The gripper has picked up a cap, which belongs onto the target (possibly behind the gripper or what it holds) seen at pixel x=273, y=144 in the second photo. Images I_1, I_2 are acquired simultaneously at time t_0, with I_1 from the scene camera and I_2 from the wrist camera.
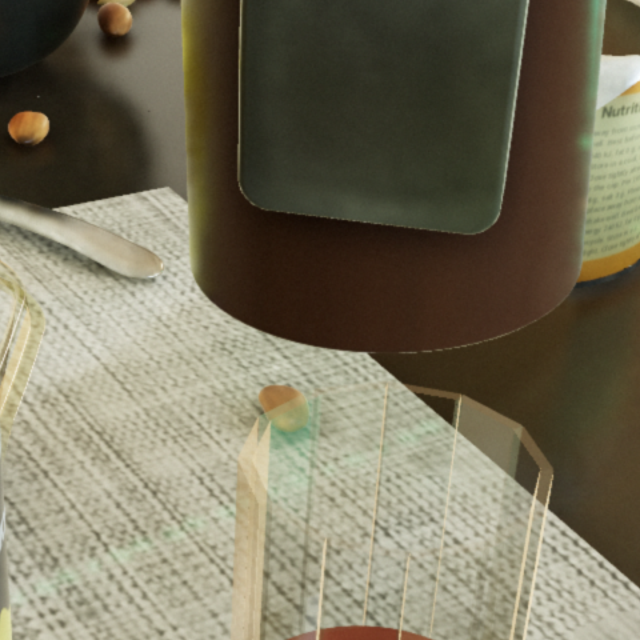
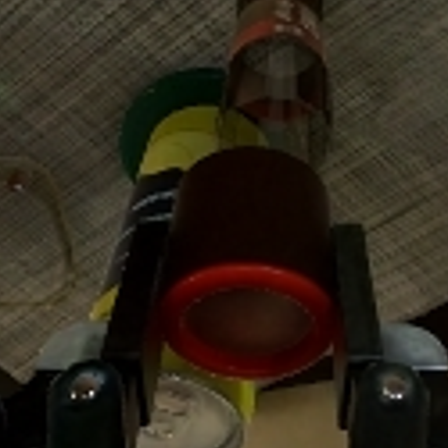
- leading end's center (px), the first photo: [386, 256]
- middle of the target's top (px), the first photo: [396, 463]
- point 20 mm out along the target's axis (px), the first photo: [414, 294]
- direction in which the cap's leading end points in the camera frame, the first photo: [-0.01, 0.80, 0.60]
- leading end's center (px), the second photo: [252, 204]
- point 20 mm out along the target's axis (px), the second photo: [269, 190]
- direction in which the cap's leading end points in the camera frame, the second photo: [0.01, -0.59, 0.81]
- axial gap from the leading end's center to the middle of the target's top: 21.7 mm
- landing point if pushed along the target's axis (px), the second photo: [257, 153]
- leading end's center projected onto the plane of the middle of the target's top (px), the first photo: [369, 438]
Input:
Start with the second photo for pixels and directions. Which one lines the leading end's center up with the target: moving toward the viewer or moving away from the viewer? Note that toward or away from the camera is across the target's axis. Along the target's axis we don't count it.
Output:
toward
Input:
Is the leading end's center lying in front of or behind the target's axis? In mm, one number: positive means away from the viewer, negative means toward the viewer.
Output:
3.6
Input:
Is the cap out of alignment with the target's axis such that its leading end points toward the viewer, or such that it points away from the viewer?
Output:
toward
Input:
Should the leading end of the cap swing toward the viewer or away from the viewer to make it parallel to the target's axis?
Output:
away
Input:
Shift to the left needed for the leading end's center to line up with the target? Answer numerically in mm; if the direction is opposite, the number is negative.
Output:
-4.0
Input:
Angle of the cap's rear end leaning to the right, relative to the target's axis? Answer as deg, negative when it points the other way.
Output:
1
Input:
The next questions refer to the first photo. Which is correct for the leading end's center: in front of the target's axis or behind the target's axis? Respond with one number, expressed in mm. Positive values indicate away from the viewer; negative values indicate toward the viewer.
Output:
4.3
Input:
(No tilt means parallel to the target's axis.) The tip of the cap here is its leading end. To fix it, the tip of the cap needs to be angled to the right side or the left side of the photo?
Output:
It needs to be angled to the left side.
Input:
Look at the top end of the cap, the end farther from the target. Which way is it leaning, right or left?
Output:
Left
